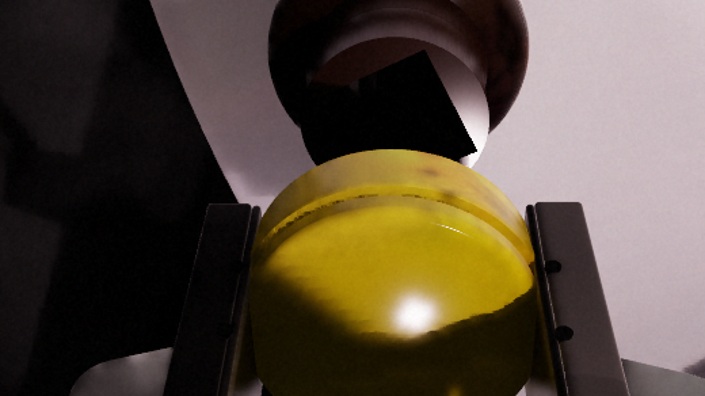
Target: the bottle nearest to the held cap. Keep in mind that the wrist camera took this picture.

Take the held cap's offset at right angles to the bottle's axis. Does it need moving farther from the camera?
No.
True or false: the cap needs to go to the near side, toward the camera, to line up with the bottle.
True
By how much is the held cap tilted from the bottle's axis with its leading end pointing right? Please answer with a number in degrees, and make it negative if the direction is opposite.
-1
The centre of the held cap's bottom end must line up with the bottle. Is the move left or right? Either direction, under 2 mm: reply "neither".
neither
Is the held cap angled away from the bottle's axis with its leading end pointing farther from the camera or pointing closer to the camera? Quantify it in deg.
Farther, 2°
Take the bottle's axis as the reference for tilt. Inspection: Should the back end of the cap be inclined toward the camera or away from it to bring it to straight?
The back end should be inclined 2° away from the camera.
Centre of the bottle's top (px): [393, 124]
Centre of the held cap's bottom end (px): [390, 274]
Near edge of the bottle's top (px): [396, 35]
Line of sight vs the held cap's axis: 36°
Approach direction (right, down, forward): [0.11, -0.57, 0.82]
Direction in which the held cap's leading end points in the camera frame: [0.09, -0.53, 0.84]
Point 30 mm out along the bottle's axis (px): [389, 227]
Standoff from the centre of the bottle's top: 34 mm
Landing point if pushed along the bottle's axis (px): [394, 150]
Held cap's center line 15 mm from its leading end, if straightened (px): [387, 347]
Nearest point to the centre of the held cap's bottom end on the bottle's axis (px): [388, 244]
